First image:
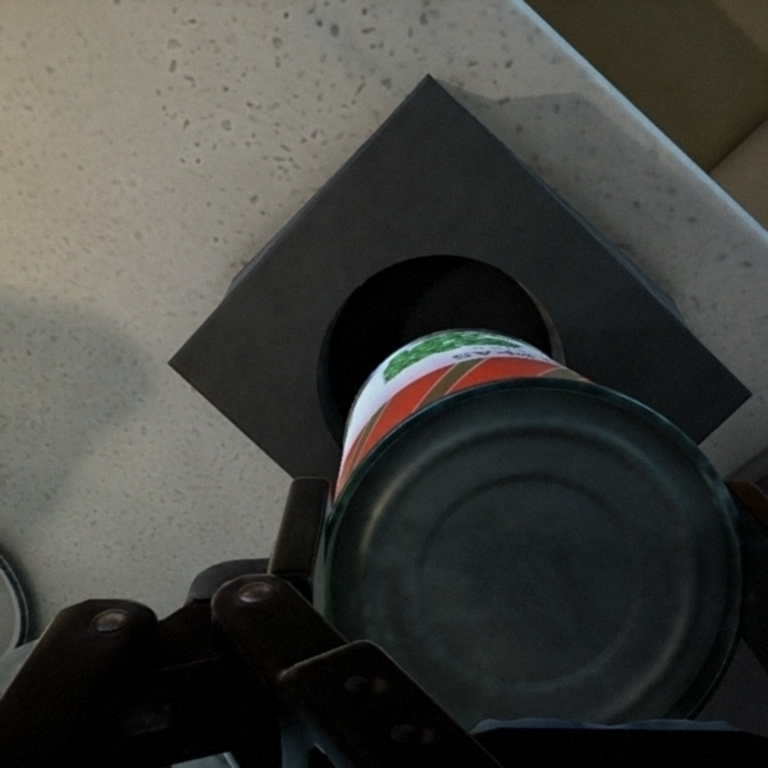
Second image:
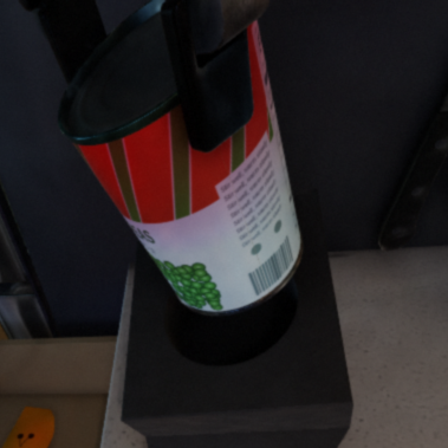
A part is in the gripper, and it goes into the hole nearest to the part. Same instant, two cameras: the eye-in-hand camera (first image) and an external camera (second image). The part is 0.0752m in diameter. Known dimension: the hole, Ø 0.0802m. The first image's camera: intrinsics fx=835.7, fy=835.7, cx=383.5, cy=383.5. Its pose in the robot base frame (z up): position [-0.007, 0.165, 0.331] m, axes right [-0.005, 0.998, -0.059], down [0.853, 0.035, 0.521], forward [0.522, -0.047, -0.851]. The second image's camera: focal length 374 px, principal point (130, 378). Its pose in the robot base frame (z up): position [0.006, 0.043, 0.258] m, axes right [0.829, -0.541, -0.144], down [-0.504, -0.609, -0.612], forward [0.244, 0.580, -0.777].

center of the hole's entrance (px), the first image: (440, 380)
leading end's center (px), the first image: (466, 450)
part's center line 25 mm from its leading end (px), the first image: (475, 470)
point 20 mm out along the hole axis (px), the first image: (441, 392)
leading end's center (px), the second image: (232, 260)
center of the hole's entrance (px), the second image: (225, 306)
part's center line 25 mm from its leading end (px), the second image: (219, 230)
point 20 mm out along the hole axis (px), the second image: (217, 286)
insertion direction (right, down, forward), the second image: [0.43, 0.39, 0.81]
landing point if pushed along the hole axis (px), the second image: (238, 278)
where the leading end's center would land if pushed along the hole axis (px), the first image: (463, 436)

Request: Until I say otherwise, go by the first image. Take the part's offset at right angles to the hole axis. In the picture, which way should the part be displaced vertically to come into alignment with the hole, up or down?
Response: Up

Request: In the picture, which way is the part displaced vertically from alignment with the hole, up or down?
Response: Down

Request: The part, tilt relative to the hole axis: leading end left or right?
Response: left

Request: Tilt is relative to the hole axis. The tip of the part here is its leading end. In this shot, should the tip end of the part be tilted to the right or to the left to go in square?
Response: It should be tilted to the right.

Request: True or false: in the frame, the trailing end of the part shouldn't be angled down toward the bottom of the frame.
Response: False

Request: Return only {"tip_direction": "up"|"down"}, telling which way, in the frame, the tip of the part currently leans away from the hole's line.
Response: {"tip_direction": "down"}
